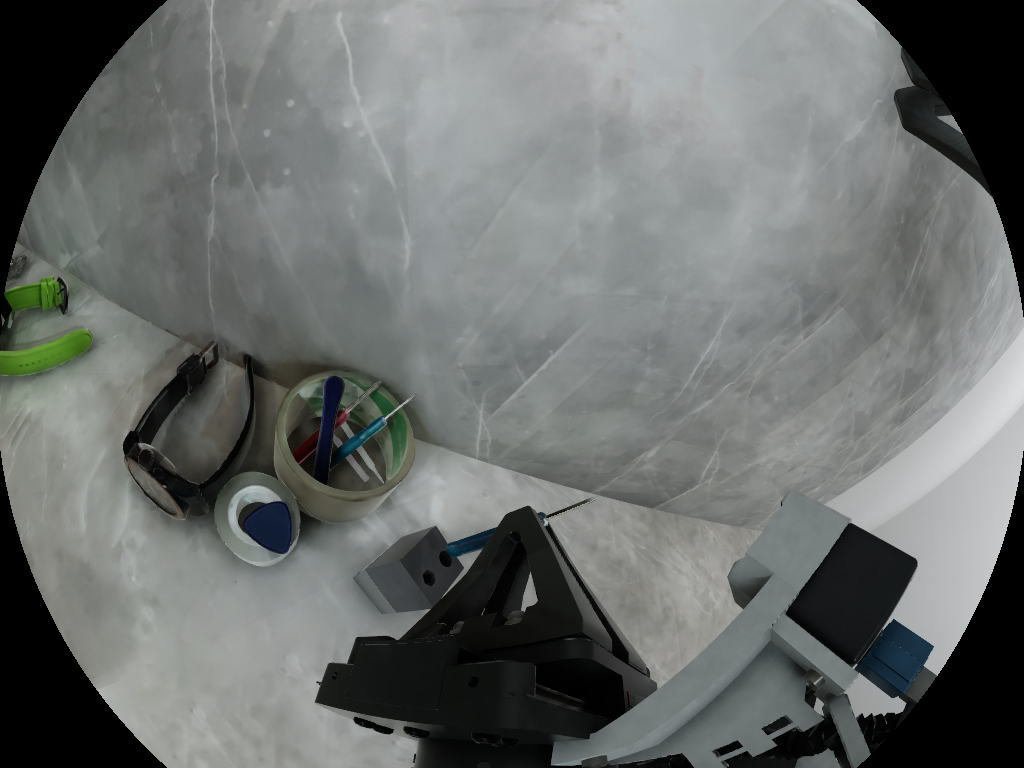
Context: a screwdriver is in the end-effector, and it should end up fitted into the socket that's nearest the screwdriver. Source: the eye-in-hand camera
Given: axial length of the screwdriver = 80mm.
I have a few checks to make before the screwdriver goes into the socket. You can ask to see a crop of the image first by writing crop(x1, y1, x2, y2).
crop(400, 510, 500, 610)
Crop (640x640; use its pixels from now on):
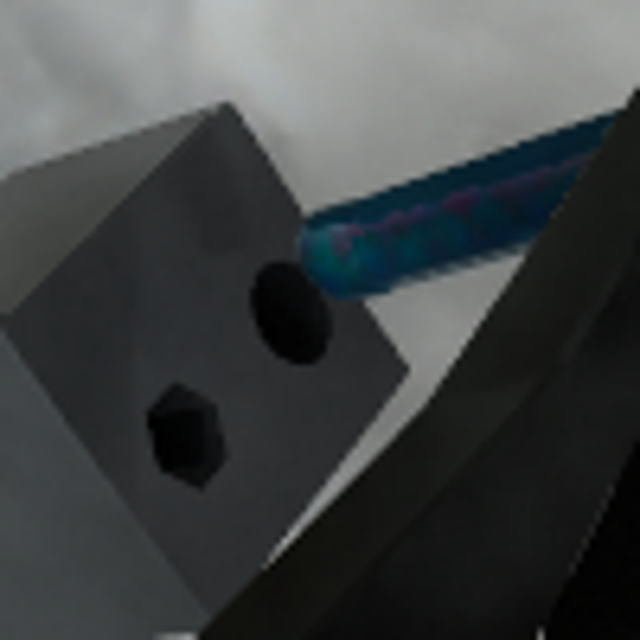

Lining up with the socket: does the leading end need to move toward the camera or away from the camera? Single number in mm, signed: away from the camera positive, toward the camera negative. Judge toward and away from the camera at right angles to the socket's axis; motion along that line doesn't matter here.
3.6

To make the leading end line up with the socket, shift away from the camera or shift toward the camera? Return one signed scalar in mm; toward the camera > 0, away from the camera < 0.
-3.6

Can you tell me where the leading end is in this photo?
(315, 260)

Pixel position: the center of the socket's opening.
(291, 314)

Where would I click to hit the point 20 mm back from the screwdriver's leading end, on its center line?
(519, 197)

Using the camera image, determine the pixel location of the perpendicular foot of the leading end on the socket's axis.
(357, 296)

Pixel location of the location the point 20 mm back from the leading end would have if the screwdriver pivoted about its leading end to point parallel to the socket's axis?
(511, 202)

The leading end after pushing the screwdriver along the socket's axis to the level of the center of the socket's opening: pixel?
(249, 279)
